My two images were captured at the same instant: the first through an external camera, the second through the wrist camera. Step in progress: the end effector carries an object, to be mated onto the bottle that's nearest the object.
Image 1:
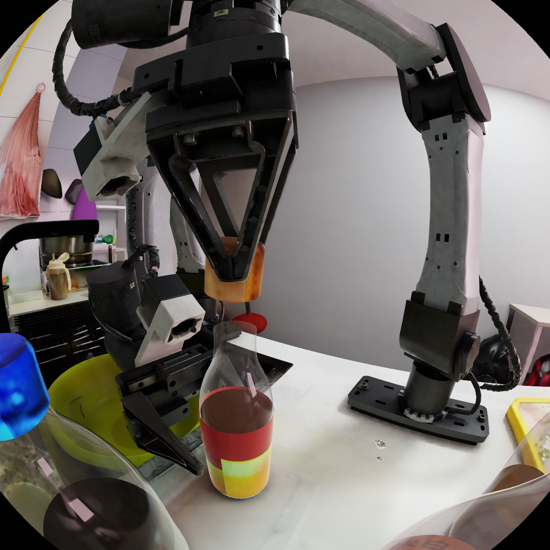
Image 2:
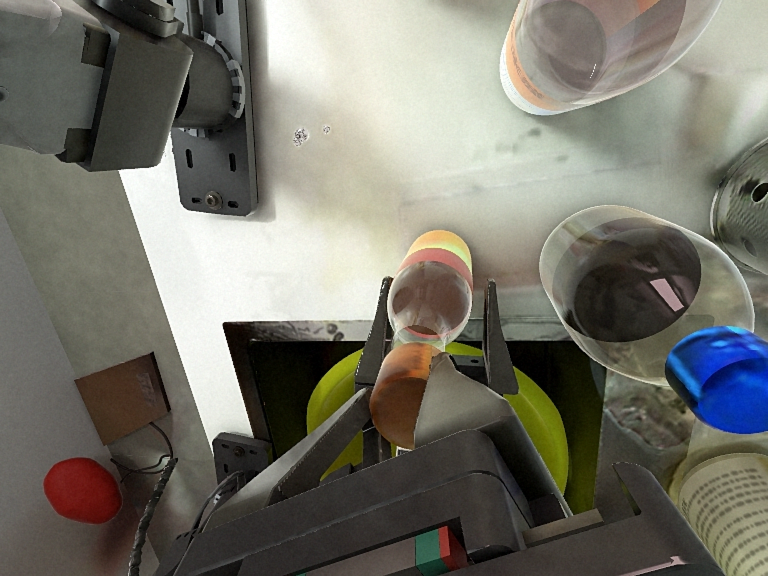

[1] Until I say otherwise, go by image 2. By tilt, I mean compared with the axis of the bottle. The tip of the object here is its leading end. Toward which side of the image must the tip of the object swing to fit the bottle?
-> Right
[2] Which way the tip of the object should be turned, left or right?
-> It should be turned to the right.
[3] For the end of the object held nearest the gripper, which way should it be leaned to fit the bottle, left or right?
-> left
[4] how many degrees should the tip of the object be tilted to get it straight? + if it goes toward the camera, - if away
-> +8°
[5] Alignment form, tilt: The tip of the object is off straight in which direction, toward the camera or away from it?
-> The tip is off straight by 8° away from the camera.
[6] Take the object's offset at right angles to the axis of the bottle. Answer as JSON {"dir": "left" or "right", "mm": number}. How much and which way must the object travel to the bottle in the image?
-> {"dir": "left", "mm": 2}
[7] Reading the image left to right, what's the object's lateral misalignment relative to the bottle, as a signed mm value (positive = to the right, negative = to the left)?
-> +2 mm
